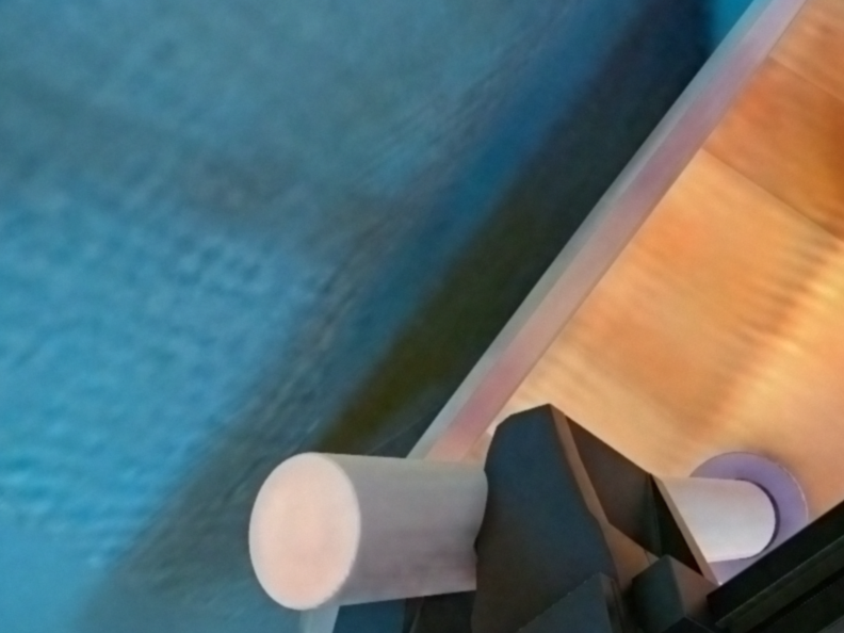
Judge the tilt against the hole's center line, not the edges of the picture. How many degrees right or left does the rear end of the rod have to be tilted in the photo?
18° right.
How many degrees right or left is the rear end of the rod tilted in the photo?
18° left.
